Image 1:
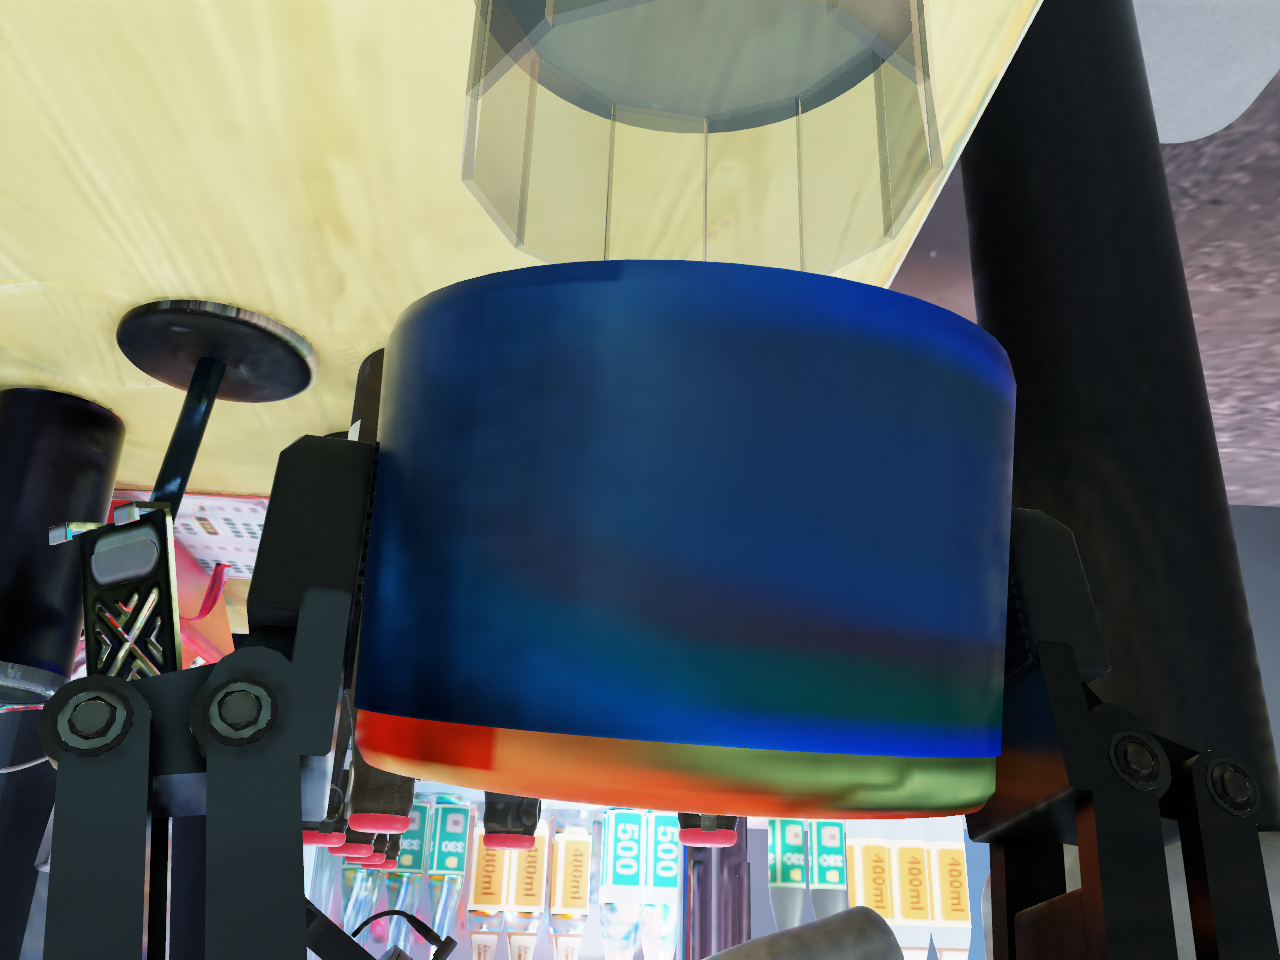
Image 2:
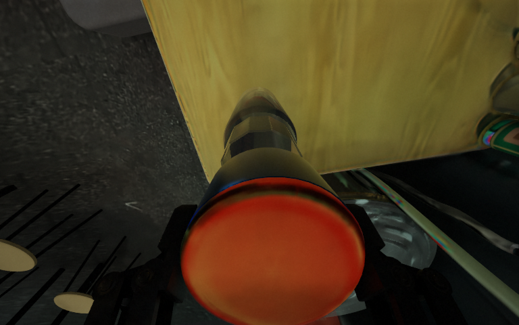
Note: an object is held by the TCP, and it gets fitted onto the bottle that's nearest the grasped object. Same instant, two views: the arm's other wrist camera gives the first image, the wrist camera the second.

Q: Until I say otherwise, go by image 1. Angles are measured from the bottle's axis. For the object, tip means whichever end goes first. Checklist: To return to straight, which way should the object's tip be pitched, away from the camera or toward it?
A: The tip should be pitched 12° away from the camera.
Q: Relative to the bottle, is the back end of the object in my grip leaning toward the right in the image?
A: No
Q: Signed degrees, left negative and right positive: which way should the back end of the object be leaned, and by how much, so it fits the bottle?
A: +3°
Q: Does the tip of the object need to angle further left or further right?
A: Further left
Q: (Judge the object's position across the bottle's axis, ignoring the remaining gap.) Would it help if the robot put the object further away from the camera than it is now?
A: Yes
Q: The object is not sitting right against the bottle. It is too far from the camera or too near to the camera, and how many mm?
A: Too near to the camera, by 5 mm.
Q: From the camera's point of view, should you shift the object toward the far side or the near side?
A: The far side
